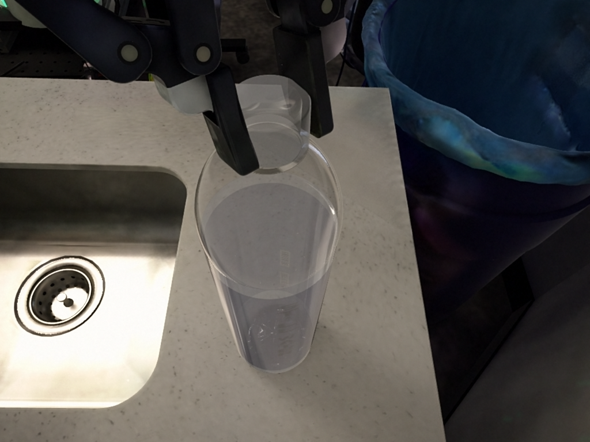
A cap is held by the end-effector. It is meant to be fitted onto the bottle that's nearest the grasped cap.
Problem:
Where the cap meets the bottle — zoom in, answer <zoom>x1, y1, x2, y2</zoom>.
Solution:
<zoom>170, 20, 360, 210</zoom>
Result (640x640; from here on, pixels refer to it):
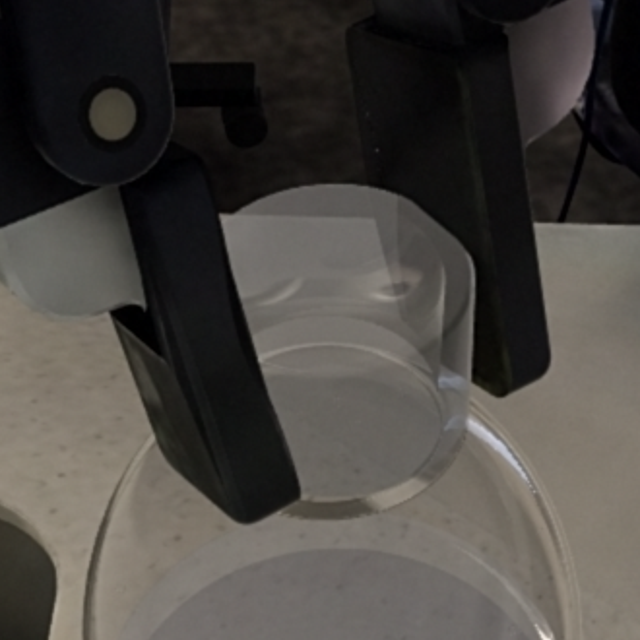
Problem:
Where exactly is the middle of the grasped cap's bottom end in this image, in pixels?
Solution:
[339, 396]
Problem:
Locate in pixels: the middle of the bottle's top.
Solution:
[325, 395]
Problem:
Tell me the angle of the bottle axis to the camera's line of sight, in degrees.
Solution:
43.4 deg
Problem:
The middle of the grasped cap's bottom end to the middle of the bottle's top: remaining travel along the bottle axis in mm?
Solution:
0.9 mm
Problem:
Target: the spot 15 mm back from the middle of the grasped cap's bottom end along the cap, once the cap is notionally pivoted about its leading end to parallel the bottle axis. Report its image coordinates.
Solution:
[336, 295]
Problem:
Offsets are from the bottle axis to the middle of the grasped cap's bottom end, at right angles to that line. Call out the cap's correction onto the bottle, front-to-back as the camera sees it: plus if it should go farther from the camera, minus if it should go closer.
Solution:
+1.1 mm
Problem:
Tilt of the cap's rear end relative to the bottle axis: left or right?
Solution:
Left
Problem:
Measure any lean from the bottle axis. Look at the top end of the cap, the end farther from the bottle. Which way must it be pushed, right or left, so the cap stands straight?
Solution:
Right
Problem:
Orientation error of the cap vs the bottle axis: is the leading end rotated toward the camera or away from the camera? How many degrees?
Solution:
Toward, 1.1 deg
